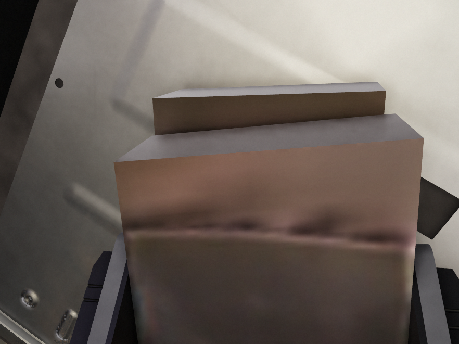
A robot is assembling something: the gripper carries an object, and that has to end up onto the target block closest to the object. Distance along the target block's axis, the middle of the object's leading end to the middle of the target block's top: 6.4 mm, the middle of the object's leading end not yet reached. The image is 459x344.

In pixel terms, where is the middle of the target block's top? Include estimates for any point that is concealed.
(260, 254)
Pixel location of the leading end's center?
(268, 248)
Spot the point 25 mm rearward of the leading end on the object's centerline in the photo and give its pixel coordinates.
(262, 292)
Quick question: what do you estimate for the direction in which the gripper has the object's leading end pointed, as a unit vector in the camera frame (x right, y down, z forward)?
[0.20, -0.25, 0.95]
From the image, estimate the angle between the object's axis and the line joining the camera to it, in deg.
28.9 deg
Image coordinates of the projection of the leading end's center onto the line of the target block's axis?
(257, 263)
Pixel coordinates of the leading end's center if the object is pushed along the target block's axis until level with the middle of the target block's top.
(271, 240)
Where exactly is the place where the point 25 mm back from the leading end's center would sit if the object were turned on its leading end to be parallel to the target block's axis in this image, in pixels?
(254, 290)
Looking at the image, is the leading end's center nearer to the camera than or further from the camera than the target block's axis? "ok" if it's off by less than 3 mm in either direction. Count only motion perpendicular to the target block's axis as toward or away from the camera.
nearer
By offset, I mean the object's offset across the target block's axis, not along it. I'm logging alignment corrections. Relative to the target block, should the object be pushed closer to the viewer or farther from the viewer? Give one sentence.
It should be pushed farther from the viewer.
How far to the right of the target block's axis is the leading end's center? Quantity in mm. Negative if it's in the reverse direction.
2.0
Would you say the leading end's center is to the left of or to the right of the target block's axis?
right
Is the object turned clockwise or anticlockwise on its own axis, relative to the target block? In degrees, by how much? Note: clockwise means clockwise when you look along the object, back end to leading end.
anticlockwise, 1.2 deg
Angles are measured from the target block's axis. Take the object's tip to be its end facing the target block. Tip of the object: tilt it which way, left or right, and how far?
4.8° to the right
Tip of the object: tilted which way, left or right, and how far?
4.8° to the left
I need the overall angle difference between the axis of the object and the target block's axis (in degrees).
4.8 deg
